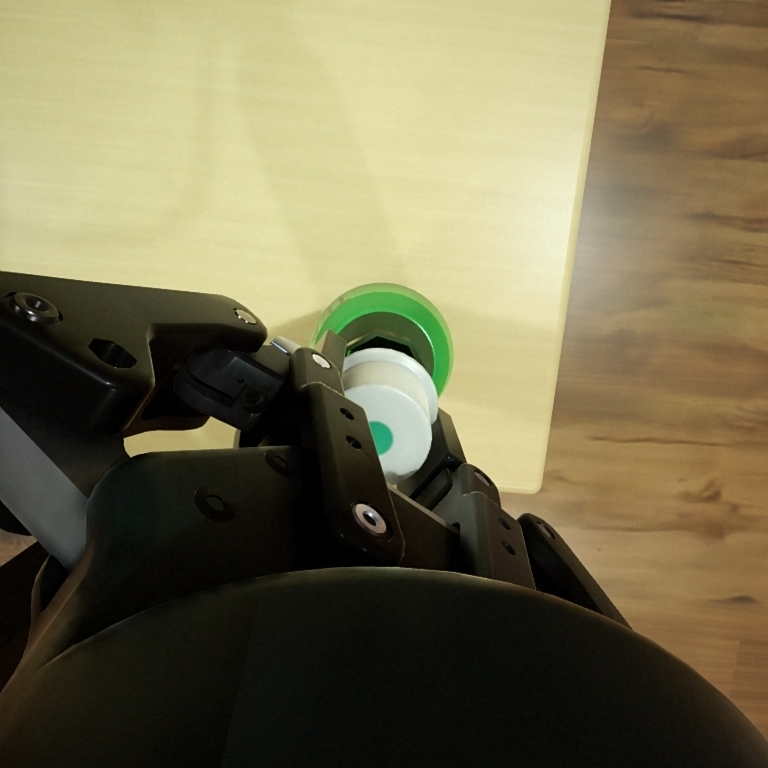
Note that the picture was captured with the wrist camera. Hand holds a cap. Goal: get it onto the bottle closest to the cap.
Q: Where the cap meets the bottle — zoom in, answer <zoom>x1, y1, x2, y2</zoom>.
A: <zoom>240, 290, 470, 520</zoom>
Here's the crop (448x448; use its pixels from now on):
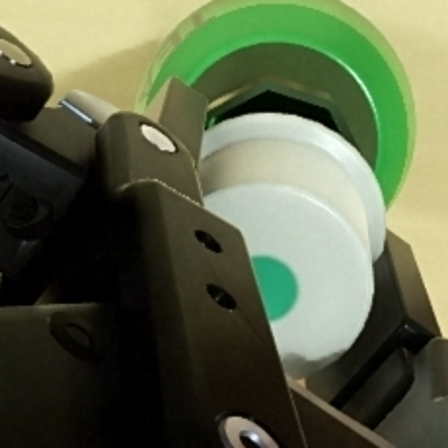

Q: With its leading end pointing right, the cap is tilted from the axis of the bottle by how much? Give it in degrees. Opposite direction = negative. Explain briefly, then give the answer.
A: Leading end at (269, 223)
20 mm back along its center line: (262, 278)
If it were straight, that would be at (268, 251)
The difference has a component of 6.1 px left
At about 7.32 px/mm, that's 6.1 / 7.32 = 0.8 mm
Its tail end leans asin(0.8 / 20) = 2° that way, so its leading end points right
Answer: 2

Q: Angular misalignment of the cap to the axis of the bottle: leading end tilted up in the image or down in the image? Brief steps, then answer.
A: Leading end at (269, 223)
20 mm back along its center line: (262, 278)
If it were straight, that would be at (268, 251)
The difference has a component of 27.0 px down in the image
At about 7.14 px/mm, that's 27.0 / 7.14 = 3.8 mm
Its tail end leans asin(3.8 / 20) = 11° that way, so its leading end points up in the image
Answer: up

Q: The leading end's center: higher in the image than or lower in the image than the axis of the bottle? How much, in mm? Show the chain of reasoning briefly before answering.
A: Leading end at (269, 223), bottle at (274, 172)
Gap along the axis ≈ 4.9 mm
Pushed straight on, it lands at (269, 217)
Its miss has a component of 44.6 px down in the image
Scale that way ≈ 6.18 px/mm
Offset = 44.6 / 6.18 = 7.2 mm
Answer: 7.2 mm lower
